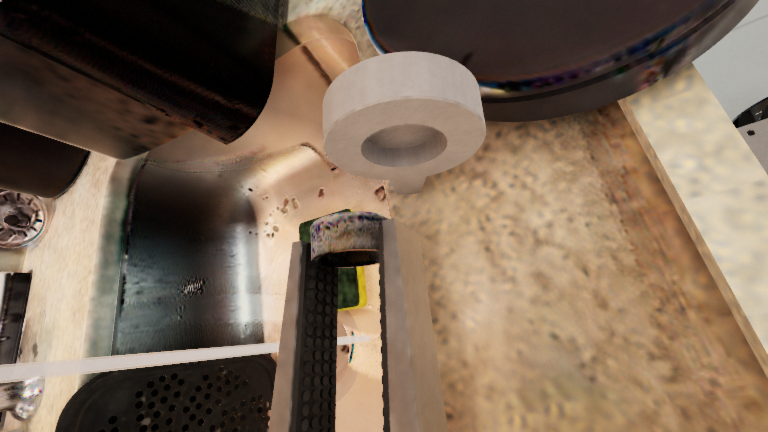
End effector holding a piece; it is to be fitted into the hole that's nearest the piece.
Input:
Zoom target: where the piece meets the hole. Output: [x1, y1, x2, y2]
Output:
[180, 50, 510, 380]
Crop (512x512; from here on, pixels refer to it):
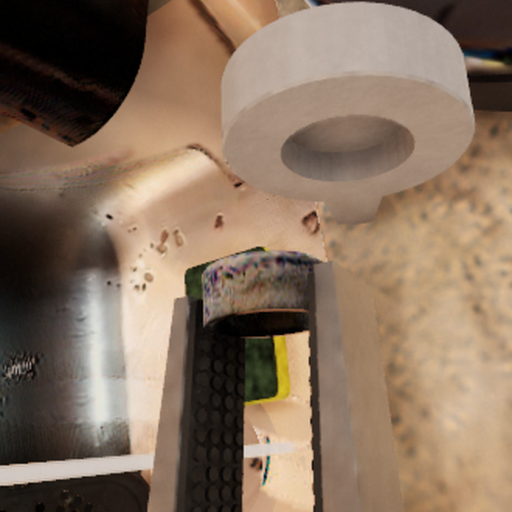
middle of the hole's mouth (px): (347, 152)
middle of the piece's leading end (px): (265, 268)
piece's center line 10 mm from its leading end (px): (267, 309)
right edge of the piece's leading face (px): (326, 263)
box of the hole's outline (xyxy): [280, 115, 415, 181]
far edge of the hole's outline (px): (344, 182)
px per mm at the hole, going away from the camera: 2.2
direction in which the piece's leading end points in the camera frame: [-0.09, -0.95, 0.29]
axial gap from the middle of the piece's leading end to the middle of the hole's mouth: 23.0 mm
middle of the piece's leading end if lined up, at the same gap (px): (355, 246)
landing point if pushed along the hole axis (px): (262, 181)
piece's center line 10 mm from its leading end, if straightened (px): (266, 309)
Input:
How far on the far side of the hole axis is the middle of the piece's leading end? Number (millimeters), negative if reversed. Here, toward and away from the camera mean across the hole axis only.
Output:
12.5
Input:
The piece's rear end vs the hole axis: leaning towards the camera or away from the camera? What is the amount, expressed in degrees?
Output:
1° away
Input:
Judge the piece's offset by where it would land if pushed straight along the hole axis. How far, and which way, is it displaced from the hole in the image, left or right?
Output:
20.8 mm left
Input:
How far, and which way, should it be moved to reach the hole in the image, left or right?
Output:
20.8 mm right
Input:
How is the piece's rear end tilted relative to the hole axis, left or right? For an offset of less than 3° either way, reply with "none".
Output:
none
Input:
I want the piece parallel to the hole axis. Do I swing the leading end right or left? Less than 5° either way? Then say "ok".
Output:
ok
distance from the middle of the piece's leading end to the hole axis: 24.3 mm
